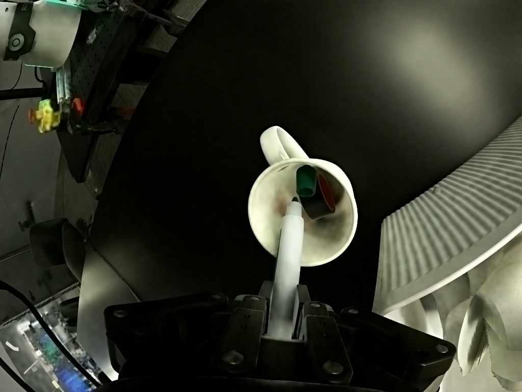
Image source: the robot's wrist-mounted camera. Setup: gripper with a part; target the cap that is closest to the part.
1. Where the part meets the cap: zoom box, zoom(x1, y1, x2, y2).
zoom(260, 160, 360, 260)
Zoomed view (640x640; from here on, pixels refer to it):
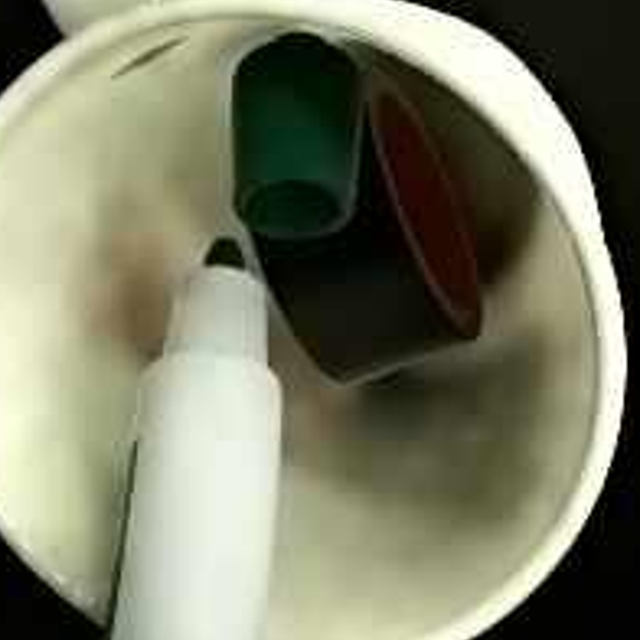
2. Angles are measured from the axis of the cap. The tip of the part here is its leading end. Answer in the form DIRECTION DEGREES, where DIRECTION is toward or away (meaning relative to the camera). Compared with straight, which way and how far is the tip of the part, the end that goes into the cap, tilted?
away 3
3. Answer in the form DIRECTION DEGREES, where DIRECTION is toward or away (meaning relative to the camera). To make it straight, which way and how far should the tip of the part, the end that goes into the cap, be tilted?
toward 3
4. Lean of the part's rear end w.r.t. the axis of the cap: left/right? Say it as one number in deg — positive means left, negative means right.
-1
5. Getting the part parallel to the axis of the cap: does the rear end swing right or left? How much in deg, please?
left, 1°
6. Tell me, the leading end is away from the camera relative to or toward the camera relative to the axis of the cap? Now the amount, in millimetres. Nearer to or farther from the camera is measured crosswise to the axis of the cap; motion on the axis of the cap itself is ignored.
toward, 5.5 mm
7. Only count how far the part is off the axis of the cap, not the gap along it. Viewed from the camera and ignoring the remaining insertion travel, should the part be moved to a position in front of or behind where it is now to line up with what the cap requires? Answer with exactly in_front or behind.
behind
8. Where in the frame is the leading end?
(226, 243)
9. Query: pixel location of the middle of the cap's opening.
(292, 208)
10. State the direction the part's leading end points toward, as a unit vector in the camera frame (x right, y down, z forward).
[0.16, -0.81, 0.56]
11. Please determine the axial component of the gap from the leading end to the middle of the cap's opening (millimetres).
9.9 mm
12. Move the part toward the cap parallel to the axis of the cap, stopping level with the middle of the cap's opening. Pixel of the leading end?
(233, 180)
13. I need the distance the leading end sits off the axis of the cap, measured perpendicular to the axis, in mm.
9.9 mm
